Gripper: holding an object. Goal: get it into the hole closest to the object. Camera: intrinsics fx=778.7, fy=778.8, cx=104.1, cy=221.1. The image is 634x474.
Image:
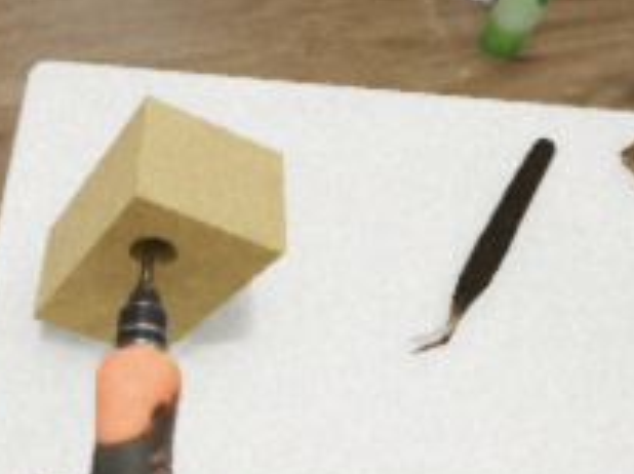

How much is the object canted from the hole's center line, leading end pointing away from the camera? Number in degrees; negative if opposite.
5
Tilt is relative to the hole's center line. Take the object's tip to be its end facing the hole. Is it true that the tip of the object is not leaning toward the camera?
Yes
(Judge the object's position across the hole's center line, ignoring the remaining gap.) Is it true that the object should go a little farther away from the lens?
Yes
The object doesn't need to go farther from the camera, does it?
Yes, it does.
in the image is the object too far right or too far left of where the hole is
too far left
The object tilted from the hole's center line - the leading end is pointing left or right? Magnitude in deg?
left, 1°
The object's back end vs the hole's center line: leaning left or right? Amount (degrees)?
right, 1°
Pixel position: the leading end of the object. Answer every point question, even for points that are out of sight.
[148, 252]
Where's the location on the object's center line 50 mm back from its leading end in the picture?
[133, 453]
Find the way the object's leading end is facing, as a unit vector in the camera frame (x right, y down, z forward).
[0.10, -0.74, 0.67]
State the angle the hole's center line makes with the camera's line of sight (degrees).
54°
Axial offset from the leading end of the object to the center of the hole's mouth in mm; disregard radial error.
3.4 mm
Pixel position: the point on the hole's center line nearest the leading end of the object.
[152, 263]
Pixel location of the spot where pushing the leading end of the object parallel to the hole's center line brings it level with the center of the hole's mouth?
[149, 241]
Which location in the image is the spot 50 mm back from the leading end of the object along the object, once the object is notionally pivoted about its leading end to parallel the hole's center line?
[128, 461]
